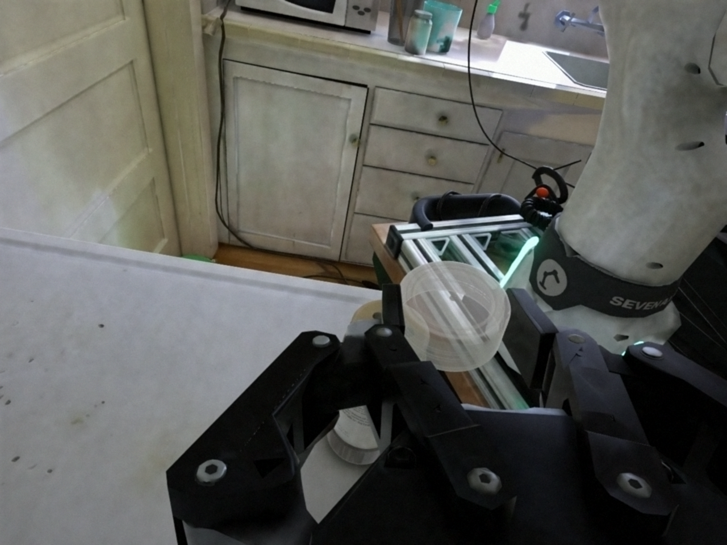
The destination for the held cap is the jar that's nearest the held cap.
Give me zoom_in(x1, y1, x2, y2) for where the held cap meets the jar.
zoom_in(240, 200, 550, 510)
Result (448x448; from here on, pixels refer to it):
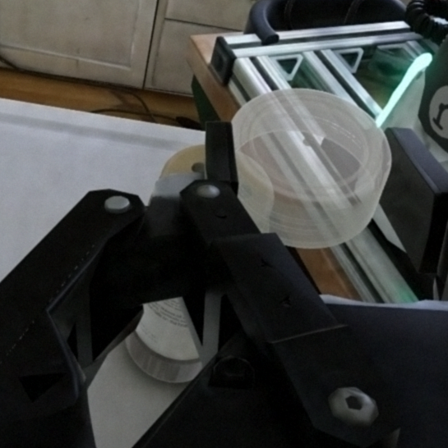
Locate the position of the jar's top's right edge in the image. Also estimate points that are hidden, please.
(274, 205)
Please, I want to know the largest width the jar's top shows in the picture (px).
117 px
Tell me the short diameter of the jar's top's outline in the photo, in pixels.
85 px
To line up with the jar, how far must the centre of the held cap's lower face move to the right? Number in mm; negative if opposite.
-23.2
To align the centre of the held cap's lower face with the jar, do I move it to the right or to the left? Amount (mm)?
Left, 23.2 mm
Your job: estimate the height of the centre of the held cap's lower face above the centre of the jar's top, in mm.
26.4 mm
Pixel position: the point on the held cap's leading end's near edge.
(281, 244)
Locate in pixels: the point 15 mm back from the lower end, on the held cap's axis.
(307, 148)
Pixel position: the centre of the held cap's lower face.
(298, 183)
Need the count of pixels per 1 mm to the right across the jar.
3.0
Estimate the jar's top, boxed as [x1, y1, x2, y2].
[161, 143, 274, 231]
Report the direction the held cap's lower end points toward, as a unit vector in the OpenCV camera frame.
[-0.01, 0.72, 0.69]
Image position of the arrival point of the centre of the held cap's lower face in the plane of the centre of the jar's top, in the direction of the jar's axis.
(275, 238)
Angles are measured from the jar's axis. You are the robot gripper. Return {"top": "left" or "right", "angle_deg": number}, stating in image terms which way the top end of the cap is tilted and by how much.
{"top": "left", "angle_deg": 7}
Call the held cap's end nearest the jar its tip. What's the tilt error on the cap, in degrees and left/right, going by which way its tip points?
7° right
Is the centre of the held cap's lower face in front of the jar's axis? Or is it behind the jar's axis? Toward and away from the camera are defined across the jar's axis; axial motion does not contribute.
In front
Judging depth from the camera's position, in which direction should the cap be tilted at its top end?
Away from the camera's position
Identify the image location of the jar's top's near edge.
(200, 226)
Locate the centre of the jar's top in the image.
(218, 184)
